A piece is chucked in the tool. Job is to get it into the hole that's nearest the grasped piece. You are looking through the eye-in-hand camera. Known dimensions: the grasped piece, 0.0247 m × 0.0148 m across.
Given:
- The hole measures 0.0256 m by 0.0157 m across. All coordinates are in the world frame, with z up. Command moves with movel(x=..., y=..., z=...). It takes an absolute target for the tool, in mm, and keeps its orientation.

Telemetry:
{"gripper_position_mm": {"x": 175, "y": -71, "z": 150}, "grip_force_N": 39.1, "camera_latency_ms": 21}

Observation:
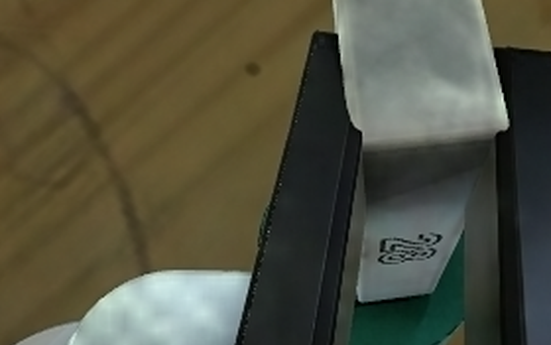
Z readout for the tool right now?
150
